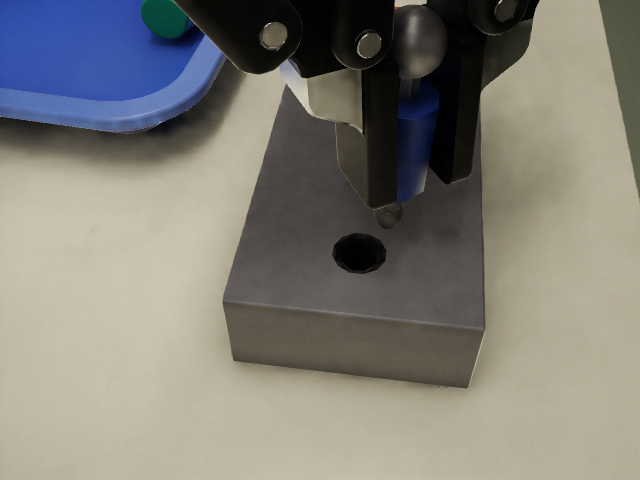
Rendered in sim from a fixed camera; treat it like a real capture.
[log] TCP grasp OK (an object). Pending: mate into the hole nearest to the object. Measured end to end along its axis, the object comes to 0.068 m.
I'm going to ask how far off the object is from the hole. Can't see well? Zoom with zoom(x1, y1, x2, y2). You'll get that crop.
zoom(320, 150, 500, 330)
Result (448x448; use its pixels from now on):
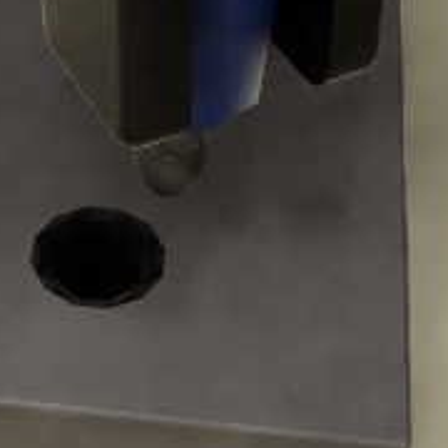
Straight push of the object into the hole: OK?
Not yet. Tilt the object's back end 4° to the far side, pivoting on its bottom. Move the object 7.1 mm left and 5.2 mm to the near side. Then slide it straight in.
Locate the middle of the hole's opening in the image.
[98, 256]
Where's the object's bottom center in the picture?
[166, 181]
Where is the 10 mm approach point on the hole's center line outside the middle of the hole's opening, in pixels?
[101, 196]
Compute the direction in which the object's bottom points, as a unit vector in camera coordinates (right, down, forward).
[-0.01, 0.61, 0.79]
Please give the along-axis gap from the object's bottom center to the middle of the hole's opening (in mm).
7.6
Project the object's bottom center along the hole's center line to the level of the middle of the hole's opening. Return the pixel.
[162, 226]
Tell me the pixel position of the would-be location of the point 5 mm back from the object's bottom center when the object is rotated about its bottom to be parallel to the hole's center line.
[169, 149]
